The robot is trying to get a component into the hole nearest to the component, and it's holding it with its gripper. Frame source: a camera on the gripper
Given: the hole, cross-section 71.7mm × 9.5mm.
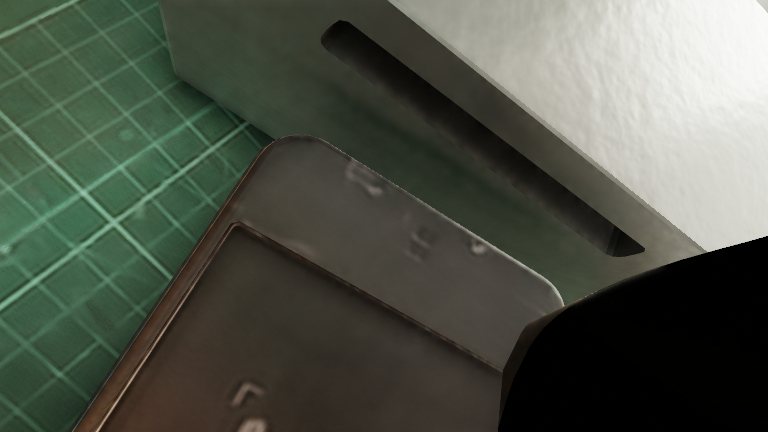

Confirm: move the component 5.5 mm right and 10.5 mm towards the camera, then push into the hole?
Not yet. Twist the component 5° clockwise, as seen from its back end. Then make that move, and guide it straight in.
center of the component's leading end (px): (438, 210)
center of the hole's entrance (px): (497, 156)
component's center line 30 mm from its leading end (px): (368, 354)
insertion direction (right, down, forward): [0.45, -0.84, 0.30]
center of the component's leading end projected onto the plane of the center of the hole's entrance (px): (458, 169)
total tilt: 0°
